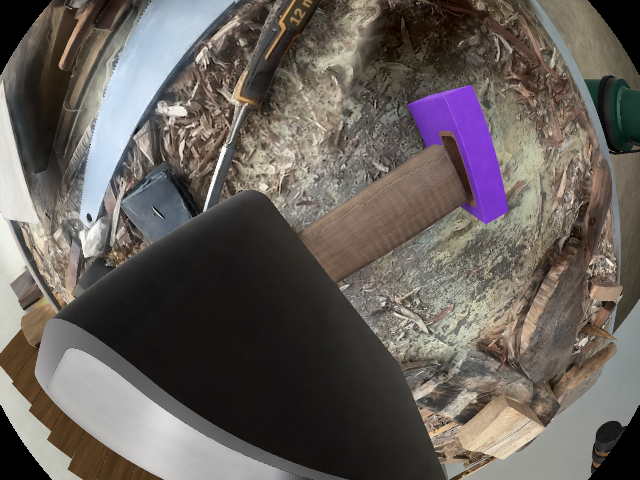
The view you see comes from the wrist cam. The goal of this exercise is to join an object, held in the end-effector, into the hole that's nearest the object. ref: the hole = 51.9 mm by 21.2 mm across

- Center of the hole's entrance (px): (458, 169)
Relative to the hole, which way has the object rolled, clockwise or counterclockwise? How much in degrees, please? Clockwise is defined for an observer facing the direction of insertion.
1° clockwise
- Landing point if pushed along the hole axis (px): (457, 169)
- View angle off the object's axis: 68°
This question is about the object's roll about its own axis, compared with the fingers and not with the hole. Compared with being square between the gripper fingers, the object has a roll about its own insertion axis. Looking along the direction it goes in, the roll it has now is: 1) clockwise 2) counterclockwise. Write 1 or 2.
1
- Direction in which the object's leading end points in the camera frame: [0.82, -0.53, -0.22]
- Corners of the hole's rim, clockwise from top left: (440, 135), (453, 136), (475, 204), (461, 196)
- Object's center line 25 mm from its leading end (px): (426, 189)
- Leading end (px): (452, 171)
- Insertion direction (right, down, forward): [0.87, -0.44, -0.22]
